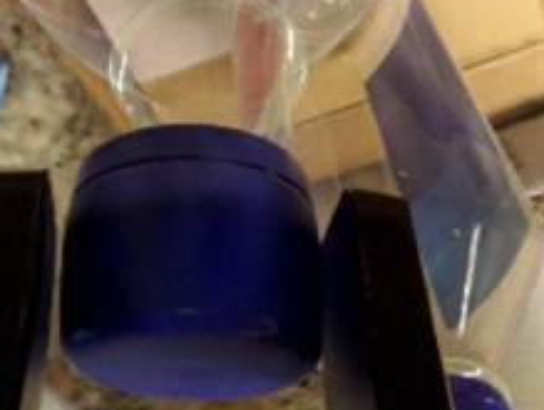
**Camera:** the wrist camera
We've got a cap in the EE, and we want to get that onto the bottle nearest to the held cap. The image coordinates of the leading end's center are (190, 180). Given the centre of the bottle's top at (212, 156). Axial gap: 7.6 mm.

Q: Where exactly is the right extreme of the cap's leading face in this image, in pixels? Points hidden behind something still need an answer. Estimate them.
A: (307, 180)
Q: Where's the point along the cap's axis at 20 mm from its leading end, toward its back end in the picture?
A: (190, 351)
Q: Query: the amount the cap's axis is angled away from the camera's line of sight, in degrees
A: 64 deg
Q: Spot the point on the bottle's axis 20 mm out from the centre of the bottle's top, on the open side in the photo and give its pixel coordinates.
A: (219, 283)
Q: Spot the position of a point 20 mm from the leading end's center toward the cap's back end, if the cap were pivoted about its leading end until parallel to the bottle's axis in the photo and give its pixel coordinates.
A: (194, 324)
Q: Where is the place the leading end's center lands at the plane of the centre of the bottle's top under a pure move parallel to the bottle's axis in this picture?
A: (189, 138)
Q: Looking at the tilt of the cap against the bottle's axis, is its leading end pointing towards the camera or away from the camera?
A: towards
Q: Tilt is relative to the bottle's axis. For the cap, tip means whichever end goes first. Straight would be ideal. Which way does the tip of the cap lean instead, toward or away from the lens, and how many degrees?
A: Toward the lens, 17°
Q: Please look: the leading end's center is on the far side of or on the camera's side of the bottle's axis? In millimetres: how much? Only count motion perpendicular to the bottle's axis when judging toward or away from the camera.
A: camera's side, 3.5 mm
